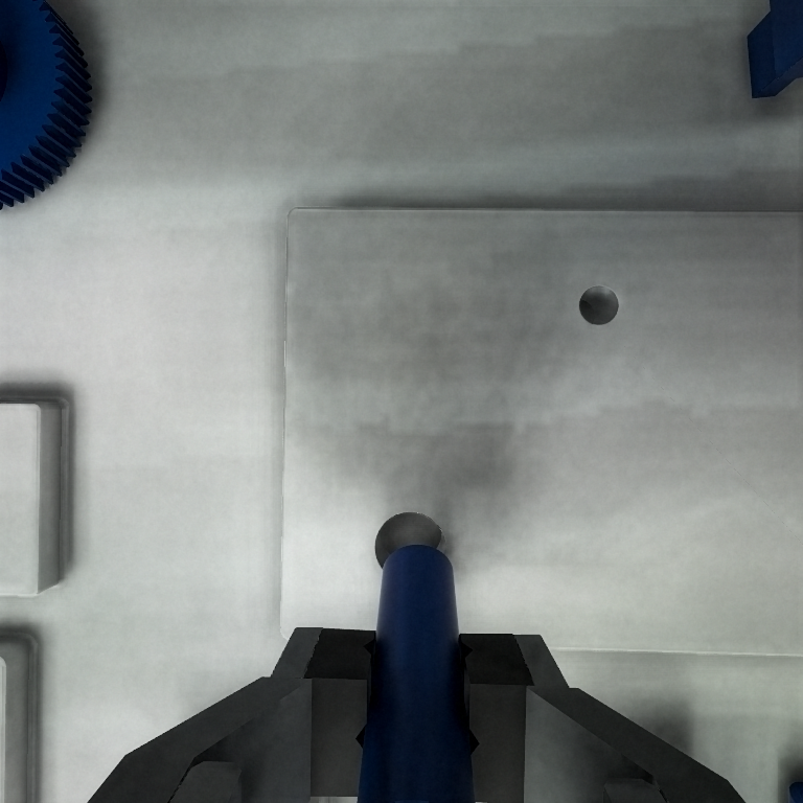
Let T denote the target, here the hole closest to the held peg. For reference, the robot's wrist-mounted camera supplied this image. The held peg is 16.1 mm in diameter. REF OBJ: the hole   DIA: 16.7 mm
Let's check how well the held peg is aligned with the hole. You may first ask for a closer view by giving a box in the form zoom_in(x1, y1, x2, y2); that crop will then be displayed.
zoom_in(240, 423, 620, 803)
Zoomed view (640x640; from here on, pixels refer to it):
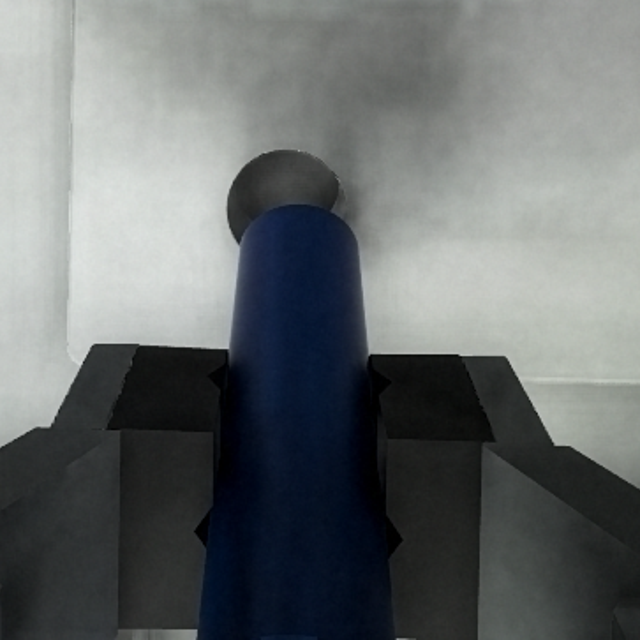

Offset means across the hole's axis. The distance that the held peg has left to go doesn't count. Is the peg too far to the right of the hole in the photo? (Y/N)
Y

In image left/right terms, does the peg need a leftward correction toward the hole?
Yes

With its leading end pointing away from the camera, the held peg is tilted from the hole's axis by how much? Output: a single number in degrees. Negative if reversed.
-21

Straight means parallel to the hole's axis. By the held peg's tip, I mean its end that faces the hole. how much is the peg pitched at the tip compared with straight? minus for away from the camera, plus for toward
+21°

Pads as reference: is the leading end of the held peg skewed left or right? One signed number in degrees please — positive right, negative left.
0

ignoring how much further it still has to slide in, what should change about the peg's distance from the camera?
make it closer

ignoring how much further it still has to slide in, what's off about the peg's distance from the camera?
it's too far

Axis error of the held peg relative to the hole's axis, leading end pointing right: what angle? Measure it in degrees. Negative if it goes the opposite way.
+1

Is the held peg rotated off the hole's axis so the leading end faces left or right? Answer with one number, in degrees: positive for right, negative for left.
+1

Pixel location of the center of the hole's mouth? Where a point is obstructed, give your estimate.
(286, 209)

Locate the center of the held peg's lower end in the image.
(299, 250)

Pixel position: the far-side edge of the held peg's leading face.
(299, 296)

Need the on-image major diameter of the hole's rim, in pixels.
119 px

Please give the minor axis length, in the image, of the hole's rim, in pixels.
116 px

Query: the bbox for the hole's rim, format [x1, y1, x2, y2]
[228, 150, 344, 268]

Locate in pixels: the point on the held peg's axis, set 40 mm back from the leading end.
(296, 576)

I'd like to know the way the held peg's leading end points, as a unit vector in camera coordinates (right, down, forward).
[0.04, -0.35, 0.93]

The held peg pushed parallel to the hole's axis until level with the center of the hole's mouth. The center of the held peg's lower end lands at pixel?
(298, 237)

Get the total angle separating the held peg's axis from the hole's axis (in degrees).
21°
